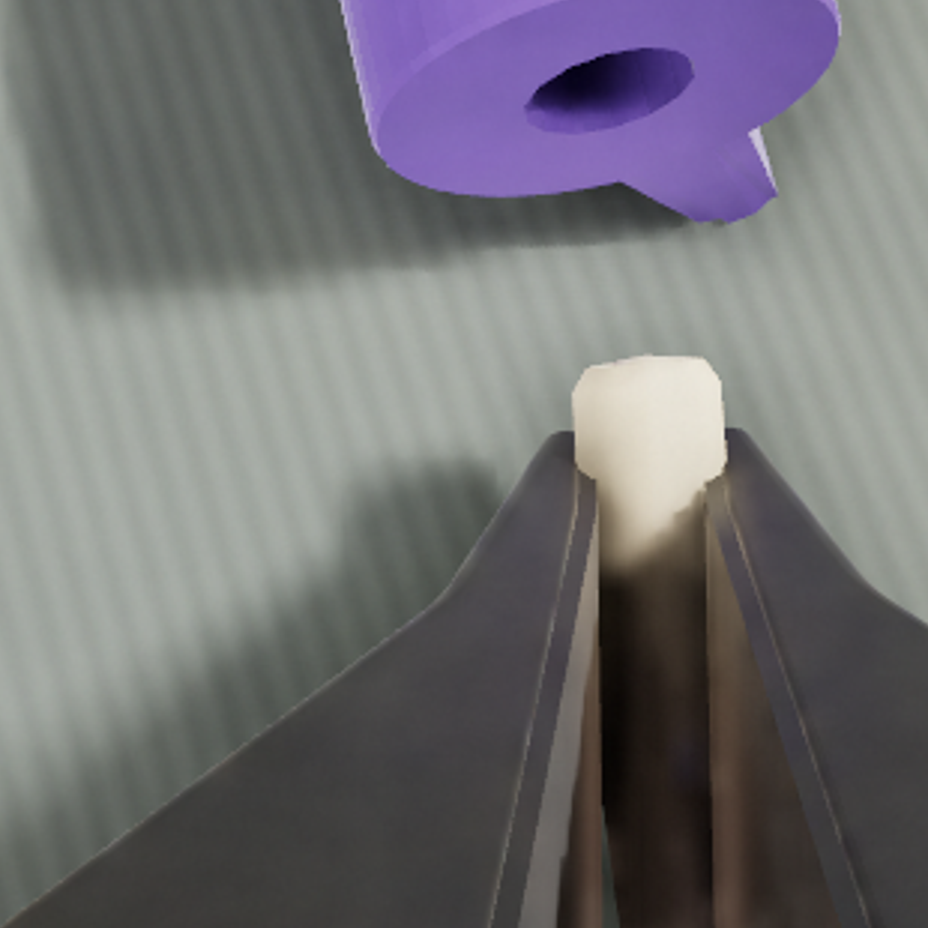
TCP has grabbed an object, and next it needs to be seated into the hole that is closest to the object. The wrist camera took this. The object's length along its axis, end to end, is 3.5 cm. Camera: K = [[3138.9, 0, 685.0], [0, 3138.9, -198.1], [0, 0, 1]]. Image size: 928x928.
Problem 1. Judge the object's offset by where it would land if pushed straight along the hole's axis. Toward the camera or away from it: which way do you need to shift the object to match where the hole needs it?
Toward
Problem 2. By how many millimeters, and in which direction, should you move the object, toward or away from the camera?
5.9 mm toward the camera
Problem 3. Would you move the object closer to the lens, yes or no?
Yes
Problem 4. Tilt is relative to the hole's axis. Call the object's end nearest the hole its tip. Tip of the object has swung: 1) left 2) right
2
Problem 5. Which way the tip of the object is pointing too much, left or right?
It points too much to the right.
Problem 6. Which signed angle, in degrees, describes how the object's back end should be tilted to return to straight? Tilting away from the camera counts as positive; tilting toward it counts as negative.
-16°
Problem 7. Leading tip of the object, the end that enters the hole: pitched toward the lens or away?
Toward the lens
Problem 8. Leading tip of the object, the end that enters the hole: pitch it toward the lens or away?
Away
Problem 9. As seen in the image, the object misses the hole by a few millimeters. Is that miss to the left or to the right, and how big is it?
To the left, 1.8 mm
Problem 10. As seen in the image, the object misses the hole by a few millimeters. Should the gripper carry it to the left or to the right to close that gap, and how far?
To the right, 1.8 mm
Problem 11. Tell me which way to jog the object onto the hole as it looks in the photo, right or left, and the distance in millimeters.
Right, 1.8 millimeters
